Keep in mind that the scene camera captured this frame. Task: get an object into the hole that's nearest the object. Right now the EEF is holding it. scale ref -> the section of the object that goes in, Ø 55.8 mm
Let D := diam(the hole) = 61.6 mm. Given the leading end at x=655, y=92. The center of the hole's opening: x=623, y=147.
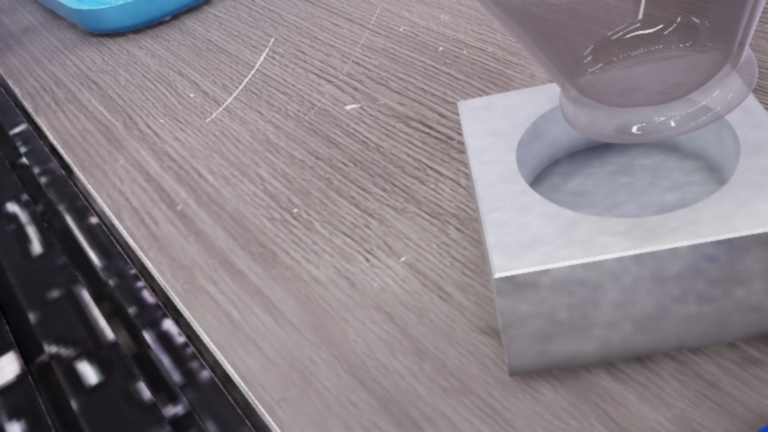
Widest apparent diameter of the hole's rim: 224 px
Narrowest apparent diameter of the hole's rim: 129 px
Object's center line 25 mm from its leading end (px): x=639, y=7
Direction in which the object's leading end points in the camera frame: [0.35, 0.77, 0.54]
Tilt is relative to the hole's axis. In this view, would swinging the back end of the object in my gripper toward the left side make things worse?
Yes
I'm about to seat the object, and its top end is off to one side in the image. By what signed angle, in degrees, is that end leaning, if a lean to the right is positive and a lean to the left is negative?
-10°
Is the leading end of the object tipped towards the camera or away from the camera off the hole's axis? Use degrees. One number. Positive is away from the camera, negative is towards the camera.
-3
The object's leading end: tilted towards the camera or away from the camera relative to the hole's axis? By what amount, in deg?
Towards, 3°
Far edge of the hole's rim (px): x=625, y=88
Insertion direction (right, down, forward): [0.20, 0.75, 0.63]
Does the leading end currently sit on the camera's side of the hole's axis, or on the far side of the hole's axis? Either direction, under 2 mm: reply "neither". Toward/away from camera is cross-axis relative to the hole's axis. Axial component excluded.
neither
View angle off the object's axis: 60°
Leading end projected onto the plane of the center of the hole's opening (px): x=653, y=149
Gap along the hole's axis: 19.0 mm
